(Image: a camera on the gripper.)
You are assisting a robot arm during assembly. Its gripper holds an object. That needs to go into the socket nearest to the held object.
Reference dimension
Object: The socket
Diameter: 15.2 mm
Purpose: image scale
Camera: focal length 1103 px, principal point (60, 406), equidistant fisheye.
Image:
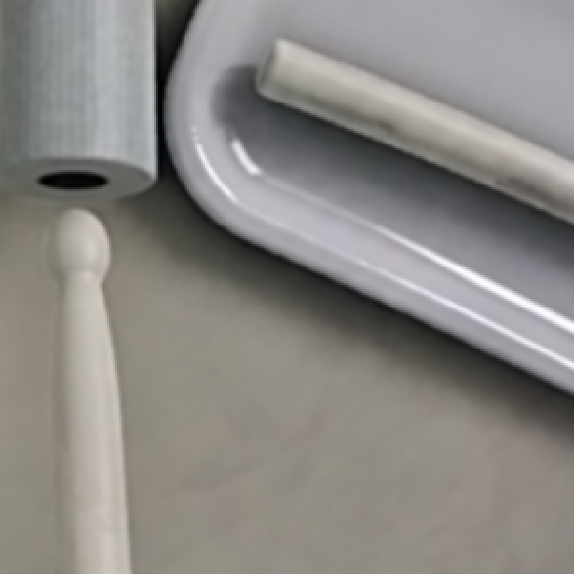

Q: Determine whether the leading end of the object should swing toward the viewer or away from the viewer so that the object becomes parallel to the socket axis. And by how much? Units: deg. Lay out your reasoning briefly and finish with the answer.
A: If it were straight, the object would be seen about 76° from end-on
It's seen about 60° from end-on
Its tail end leans 76 - 60 = 16° toward the viewer, so its leading end points away from the viewer
=> 16° toward
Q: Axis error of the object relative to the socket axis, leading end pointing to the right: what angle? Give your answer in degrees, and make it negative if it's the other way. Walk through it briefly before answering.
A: Leading end at (73, 212)
50 mm back along its center line: (85, 432)
If it were straight, that would be at (71, 444)
The difference has a component of 13.3 px to the right
At about 4.89 px/mm, that's 13.3 / 4.89 = 2.7 mm
Its tail end leans asin(2.7 / 50) = 3° that way, so its leading end points to the left
=> -3
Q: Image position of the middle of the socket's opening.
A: (73, 181)
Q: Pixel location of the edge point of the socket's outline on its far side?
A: (73, 189)
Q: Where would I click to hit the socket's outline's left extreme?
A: (38, 180)
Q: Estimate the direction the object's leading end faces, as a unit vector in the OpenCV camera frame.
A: [-0.04, -0.94, 0.34]
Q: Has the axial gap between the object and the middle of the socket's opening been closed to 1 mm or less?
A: No
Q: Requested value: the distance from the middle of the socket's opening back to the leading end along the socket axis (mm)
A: 7.8
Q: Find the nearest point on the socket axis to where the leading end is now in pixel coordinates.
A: (73, 215)
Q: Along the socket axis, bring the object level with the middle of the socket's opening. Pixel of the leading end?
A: (73, 177)
